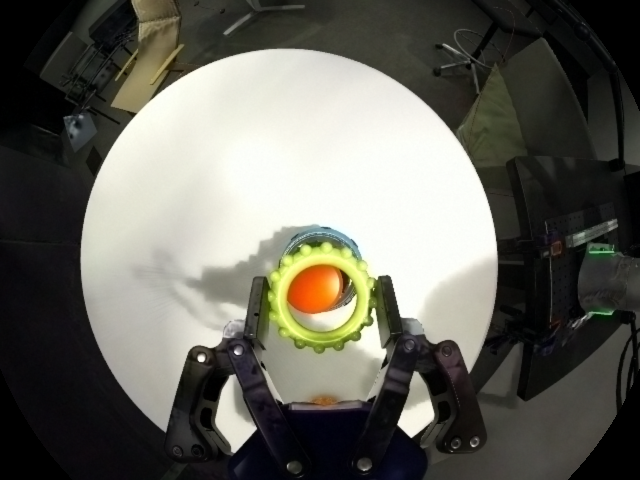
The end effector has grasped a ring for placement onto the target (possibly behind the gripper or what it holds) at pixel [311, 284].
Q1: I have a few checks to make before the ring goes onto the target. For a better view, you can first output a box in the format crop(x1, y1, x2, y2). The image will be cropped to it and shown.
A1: crop(220, 230, 390, 400)
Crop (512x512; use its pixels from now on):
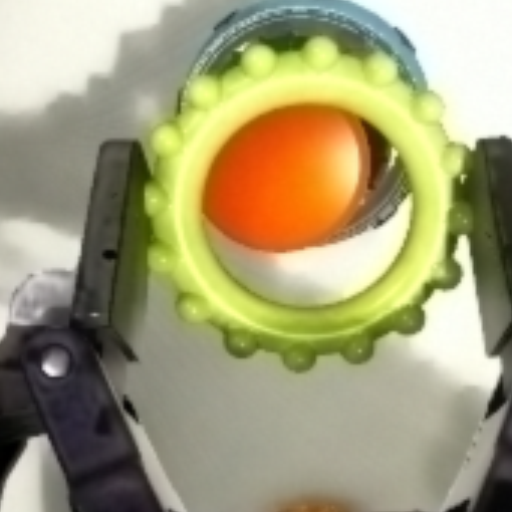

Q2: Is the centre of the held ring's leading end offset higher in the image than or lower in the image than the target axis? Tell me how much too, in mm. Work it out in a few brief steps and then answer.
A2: Leading end at (306, 202), target at (275, 165)
Gap along the axis ≈ 3.6 mm
Pushed straight on, it lands at (307, 198)
Its miss has a component of 33.4 px down in the image
Scale that way ≈ 4.6 px/mm
Offset = 33.4 / 4.6 = 7.3 mm
Answer: Lower, 7.3 mm

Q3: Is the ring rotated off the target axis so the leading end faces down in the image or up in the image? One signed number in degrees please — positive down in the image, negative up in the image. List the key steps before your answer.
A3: Leading end at (306, 202)
10 mm back along its center line: (308, 211)
If it were straight, that would be at (303, 211)
The difference has a component of 0.7 px up in the image
At about 4.99 px/mm, that's 0.7 / 4.99 = 0.1 mm
Its tail end leans asin(0.1 / 10) = 1° that way, so its leading end points down in the image
Answer: 1
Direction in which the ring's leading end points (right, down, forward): [-0.03, 0.06, 1.00]
